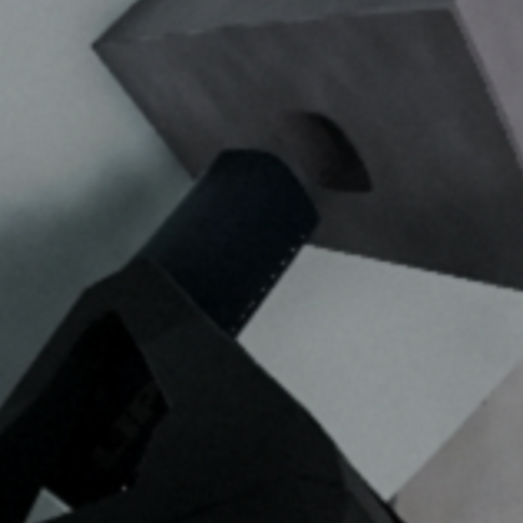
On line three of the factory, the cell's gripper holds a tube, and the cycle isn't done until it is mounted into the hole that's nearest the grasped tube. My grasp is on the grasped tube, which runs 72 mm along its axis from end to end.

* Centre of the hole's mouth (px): [322, 152]
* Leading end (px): [271, 188]
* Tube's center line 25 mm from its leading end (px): [199, 282]
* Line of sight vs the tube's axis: 60.8 deg
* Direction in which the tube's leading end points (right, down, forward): [0.60, -0.72, 0.35]
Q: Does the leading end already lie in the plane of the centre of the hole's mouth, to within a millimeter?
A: No
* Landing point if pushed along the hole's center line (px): [302, 149]
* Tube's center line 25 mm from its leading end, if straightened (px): [194, 282]
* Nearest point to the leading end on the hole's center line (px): [291, 191]
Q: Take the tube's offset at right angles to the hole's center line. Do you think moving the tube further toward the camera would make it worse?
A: No
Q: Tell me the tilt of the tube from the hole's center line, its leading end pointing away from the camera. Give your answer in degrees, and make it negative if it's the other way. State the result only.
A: 4.2
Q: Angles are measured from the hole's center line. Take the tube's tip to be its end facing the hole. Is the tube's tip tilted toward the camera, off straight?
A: No.
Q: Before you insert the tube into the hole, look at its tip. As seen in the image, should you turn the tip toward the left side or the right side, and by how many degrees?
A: The right side, 1.6 degrees
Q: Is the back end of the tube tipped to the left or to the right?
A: right
